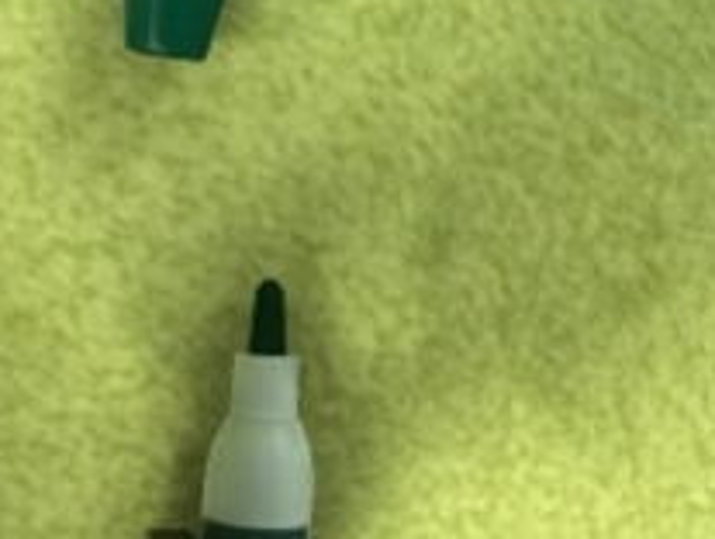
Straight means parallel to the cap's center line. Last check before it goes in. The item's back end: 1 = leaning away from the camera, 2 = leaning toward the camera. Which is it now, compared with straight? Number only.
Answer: 2
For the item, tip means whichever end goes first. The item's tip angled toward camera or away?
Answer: away
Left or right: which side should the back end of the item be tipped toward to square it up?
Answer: Left
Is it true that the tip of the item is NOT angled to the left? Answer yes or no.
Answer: no
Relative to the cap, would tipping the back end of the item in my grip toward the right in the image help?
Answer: No
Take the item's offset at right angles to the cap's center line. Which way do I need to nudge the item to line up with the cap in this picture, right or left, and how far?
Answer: Left, 21 mm
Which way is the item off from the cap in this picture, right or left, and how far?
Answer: Right, 21 mm
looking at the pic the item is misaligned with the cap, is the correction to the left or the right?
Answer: to the left
